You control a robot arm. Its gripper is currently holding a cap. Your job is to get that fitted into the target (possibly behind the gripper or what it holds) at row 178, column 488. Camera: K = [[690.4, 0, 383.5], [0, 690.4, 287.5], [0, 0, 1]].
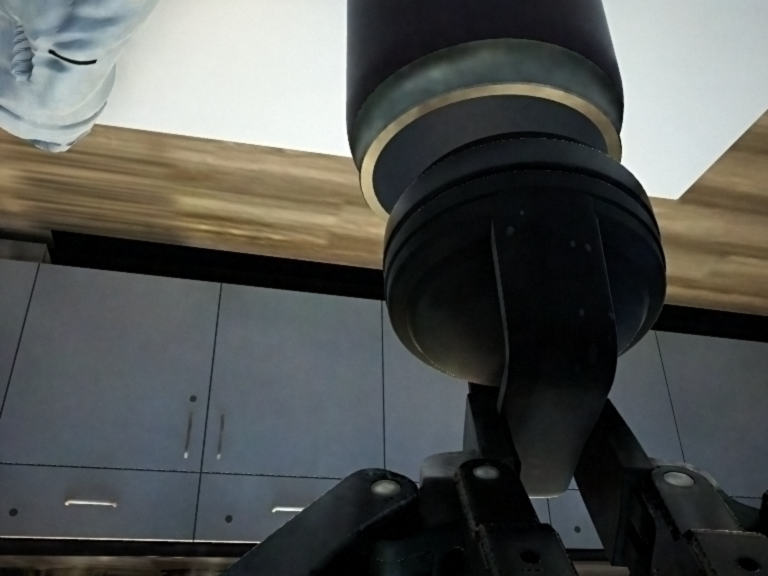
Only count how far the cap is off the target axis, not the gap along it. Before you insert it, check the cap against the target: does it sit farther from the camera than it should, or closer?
Farther
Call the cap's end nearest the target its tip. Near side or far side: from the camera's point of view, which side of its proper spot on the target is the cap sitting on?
Far side
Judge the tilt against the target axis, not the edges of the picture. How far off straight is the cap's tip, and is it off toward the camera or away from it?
13.4°, away from the camera
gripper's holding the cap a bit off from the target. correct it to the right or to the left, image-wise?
to the left
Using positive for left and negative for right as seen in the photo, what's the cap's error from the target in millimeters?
-5.5 mm
